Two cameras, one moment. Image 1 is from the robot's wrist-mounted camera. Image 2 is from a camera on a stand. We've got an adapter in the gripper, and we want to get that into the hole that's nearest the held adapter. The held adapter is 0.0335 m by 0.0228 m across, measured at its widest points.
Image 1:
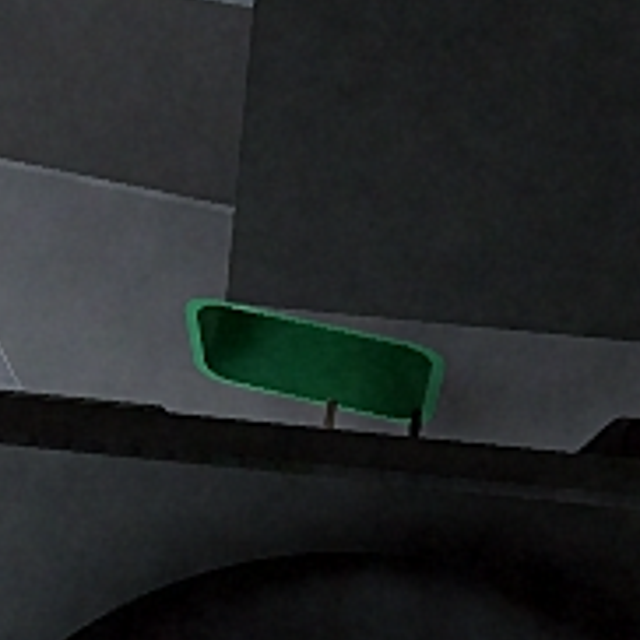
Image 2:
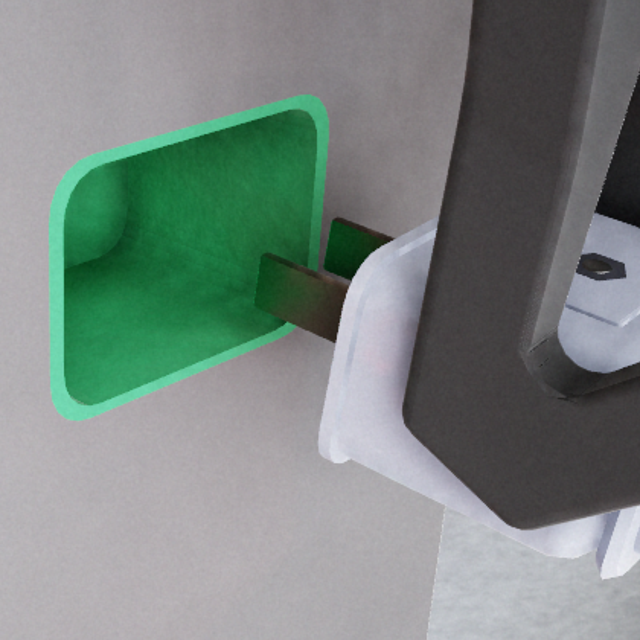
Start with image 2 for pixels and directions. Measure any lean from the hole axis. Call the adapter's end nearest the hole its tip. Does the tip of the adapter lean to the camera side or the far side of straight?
It leans to the camera side, by 9°.
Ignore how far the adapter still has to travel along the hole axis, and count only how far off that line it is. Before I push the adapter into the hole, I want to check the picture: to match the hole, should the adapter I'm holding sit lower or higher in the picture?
lower
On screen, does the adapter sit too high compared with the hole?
Yes
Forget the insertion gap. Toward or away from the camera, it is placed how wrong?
Too far away from the camera
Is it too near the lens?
No
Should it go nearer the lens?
Yes
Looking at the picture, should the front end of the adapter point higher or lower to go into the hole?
lower
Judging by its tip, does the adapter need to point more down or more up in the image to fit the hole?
down
